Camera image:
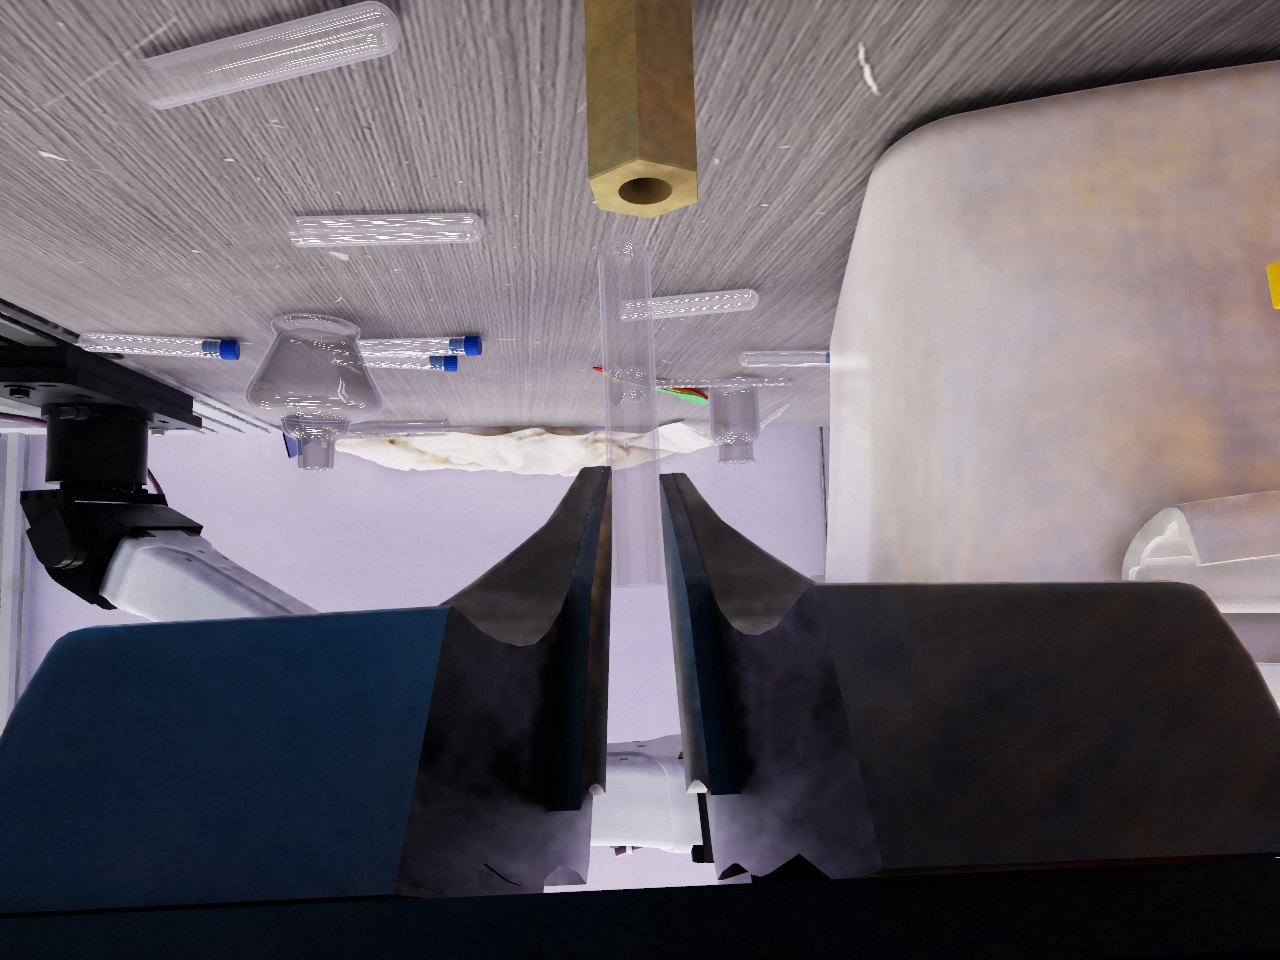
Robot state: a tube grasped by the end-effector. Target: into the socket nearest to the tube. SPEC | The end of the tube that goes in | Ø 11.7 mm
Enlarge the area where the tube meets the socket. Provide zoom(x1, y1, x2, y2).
zoom(450, 110, 780, 440)
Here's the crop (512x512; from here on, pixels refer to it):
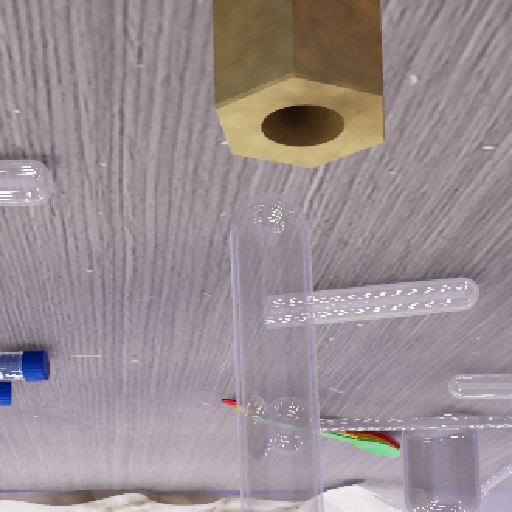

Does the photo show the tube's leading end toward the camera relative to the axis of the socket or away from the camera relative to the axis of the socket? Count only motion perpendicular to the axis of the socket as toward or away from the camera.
toward

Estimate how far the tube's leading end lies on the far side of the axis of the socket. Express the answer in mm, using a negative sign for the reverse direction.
-3.9
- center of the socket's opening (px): (303, 126)
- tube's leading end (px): (268, 196)
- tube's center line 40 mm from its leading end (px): (280, 468)
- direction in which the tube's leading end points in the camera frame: [-0.05, -1.00, 0.07]
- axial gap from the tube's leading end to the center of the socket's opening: 12.3 mm
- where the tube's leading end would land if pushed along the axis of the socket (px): (266, 114)
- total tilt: 1°
